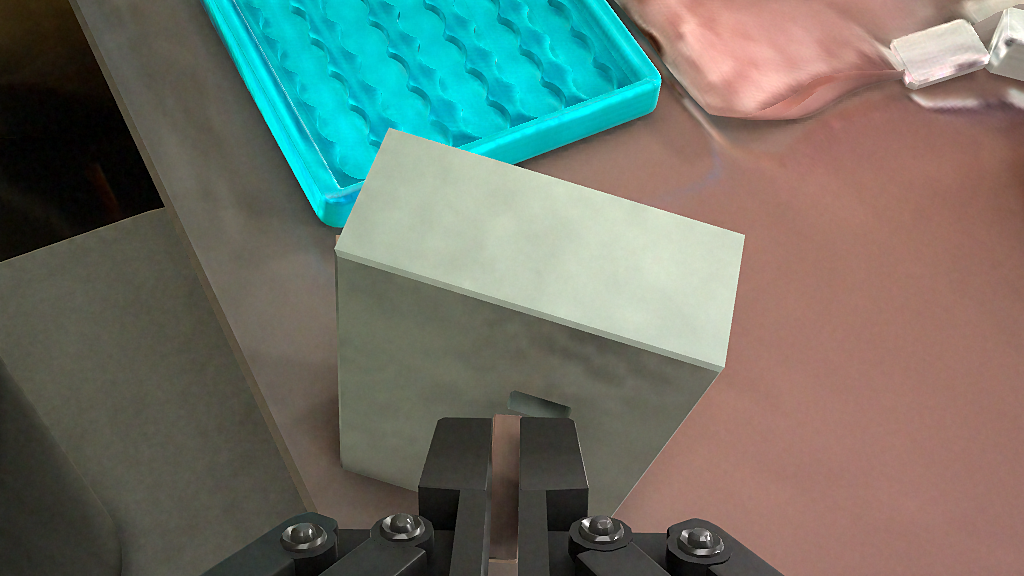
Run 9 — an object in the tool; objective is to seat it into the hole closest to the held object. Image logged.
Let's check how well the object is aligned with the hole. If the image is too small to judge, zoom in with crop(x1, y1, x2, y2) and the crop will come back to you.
crop(330, 246, 660, 576)
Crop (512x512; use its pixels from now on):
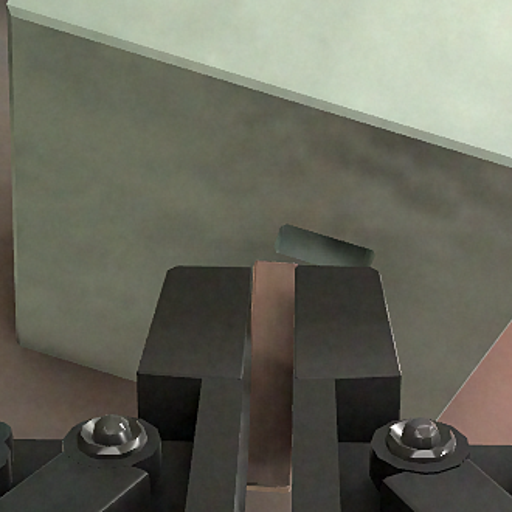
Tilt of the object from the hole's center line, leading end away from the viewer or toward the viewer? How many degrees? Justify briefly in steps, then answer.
If it were straight, the object would be seen about 65° from end-on
It's seen about 62° from end-on
Its tail end leans 65 - 62 = 3° toward the viewer, so its leading end points away from the viewer
Final answer: 3° away
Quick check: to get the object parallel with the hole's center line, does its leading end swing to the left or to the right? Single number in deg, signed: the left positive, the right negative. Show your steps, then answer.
Leading end at [276, 264]
20 mm back along its center line: [267, 471]
If it were straight, that would be at [217, 466]
The difference has a component of 49.1 px to the right
At about 11.55 px/mm, that's 49.1 / 11.55 = 4.3 mm
Its tail end leans asin(4.3 / 20) = 12° that way, so its leading end points to the left
Final answer: -12
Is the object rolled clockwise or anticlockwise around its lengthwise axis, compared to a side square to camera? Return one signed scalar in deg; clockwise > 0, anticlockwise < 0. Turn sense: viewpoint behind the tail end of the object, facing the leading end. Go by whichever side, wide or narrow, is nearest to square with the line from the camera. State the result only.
5
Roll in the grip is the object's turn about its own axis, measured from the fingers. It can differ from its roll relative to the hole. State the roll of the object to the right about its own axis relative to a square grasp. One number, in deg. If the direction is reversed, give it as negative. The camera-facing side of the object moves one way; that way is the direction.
5
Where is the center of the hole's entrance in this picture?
[323, 251]
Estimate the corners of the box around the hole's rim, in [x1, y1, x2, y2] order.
[272, 222, 377, 279]
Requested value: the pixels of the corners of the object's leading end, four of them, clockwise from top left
[254, 259], [299, 262], [297, 270], [253, 266]
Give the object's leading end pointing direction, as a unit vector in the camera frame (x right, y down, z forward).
[0.04, -0.81, 0.58]
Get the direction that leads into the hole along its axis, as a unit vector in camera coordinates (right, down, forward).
[0.25, -0.81, 0.54]
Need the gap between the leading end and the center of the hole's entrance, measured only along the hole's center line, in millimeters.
2.5
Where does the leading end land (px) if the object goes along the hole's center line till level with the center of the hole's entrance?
[283, 241]
